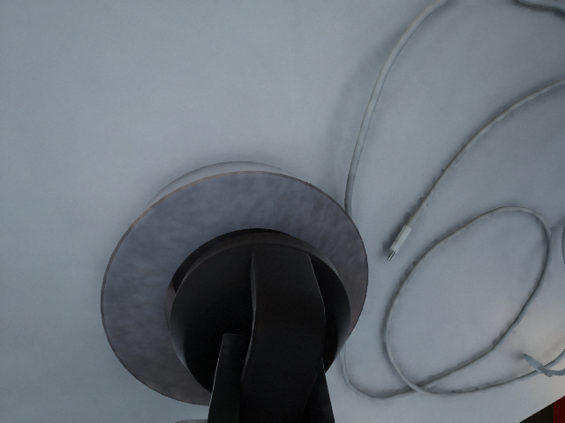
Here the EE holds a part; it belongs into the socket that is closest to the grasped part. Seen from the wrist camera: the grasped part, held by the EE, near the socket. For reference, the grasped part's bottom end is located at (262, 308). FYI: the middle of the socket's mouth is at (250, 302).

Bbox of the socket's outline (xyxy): [164, 228, 324, 368]
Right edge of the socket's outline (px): (324, 278)
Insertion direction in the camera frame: [-0.25, -0.28, 0.93]
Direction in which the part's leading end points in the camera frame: [-0.09, -0.29, 0.95]
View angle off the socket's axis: 35°
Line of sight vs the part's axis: 36°
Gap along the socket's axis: 7.2 mm
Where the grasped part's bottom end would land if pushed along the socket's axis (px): (259, 299)

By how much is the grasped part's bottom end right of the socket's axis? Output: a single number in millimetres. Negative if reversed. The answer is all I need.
+4.7

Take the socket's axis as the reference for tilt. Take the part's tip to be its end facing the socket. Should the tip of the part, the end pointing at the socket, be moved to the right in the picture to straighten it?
No

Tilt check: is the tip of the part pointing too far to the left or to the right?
right
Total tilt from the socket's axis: 9°
